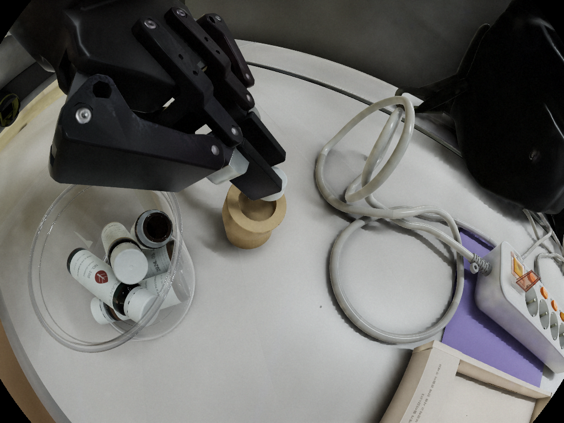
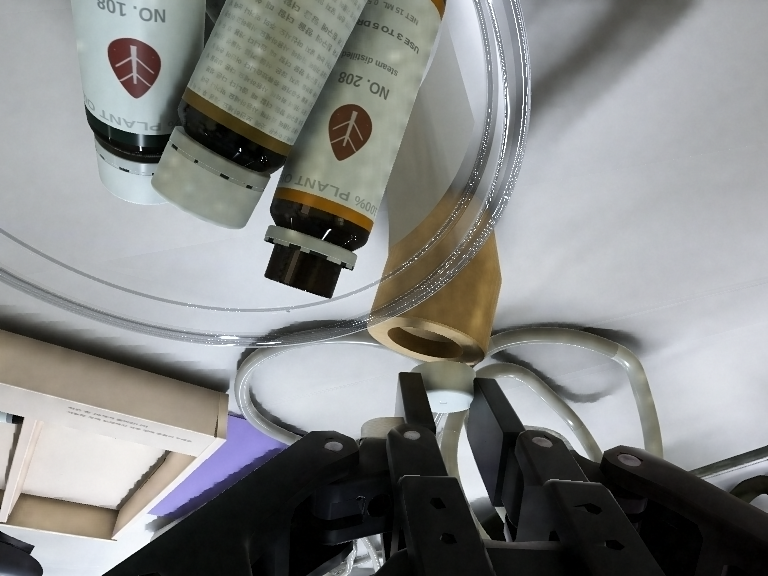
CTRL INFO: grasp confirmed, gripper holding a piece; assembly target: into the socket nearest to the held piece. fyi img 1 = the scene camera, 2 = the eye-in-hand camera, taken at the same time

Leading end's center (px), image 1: [267, 187]
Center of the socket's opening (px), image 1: [257, 201]
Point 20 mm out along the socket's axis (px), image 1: [266, 190]
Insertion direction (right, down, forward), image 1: [-0.35, 0.29, 0.89]
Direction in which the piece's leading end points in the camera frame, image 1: [-0.23, 0.53, 0.82]
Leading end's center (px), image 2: [442, 373]
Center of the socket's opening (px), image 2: [424, 343]
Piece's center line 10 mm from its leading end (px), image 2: [443, 402]
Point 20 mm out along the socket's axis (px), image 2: [409, 400]
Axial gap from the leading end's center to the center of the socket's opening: 8 mm
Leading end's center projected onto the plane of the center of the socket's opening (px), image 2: [447, 352]
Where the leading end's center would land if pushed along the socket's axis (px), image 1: [264, 191]

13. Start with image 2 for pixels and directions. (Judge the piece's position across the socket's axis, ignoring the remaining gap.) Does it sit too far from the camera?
Yes.

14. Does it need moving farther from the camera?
No.

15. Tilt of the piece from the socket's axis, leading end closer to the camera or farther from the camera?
Farther

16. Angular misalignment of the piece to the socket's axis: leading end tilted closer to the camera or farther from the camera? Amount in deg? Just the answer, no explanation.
Farther, 8°

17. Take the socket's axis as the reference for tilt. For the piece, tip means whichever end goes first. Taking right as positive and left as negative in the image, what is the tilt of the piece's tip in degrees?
-14°

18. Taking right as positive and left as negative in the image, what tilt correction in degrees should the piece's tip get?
14°

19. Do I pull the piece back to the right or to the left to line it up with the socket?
left

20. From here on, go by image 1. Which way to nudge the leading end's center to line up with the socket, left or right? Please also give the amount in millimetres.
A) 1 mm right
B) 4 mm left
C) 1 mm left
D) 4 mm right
B

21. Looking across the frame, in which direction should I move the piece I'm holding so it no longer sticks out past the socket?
To the left.
